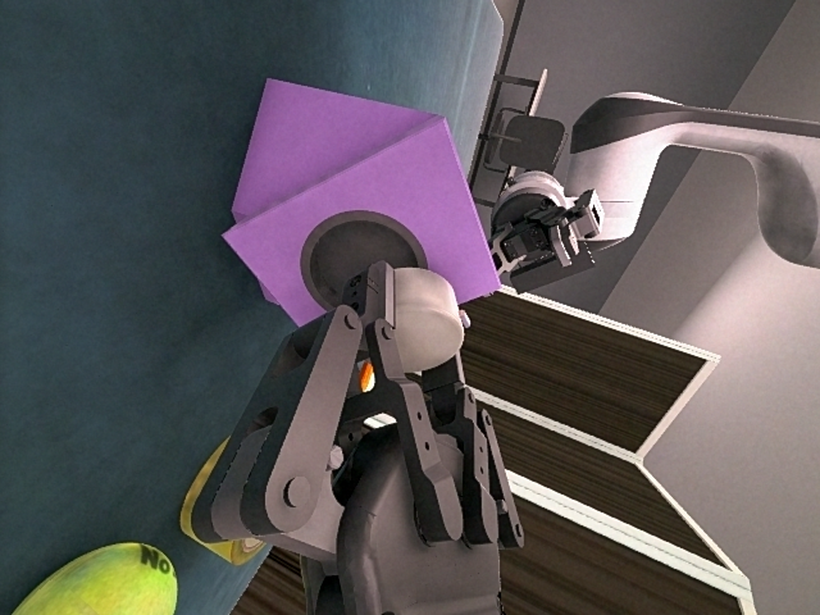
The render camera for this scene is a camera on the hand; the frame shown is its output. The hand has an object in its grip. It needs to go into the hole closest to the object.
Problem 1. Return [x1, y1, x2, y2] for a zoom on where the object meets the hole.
[260, 120, 530, 390]
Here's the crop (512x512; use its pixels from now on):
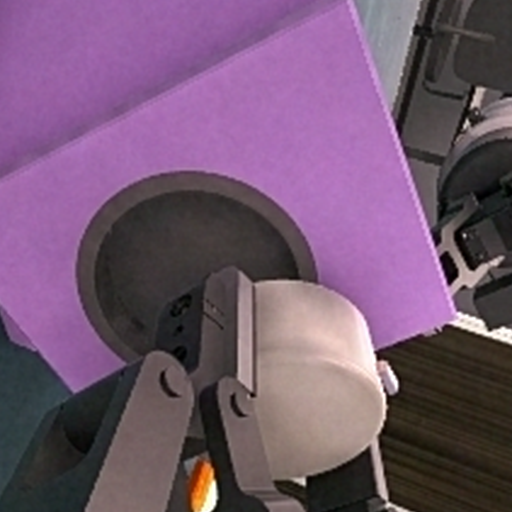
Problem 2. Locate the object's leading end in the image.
(276, 352)
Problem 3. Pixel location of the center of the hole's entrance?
(198, 292)
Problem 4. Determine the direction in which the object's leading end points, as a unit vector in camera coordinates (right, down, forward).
[-0.08, -0.73, 0.68]
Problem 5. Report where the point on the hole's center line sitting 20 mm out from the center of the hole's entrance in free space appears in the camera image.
(190, 328)
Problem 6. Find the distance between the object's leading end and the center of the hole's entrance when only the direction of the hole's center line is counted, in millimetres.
8 mm
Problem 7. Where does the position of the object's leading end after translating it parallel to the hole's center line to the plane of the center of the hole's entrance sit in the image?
(276, 337)
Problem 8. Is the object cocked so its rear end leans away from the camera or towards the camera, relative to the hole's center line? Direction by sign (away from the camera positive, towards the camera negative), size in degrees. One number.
+13
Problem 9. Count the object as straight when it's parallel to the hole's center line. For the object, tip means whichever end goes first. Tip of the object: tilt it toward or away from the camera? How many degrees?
Away, 13°
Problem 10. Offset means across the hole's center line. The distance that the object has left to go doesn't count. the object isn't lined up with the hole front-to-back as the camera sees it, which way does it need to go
forward, toward the camera
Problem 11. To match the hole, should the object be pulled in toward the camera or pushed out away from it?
Pulled in
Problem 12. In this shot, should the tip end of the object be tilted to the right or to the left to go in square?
It should be tilted to the right.
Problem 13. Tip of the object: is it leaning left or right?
Left.
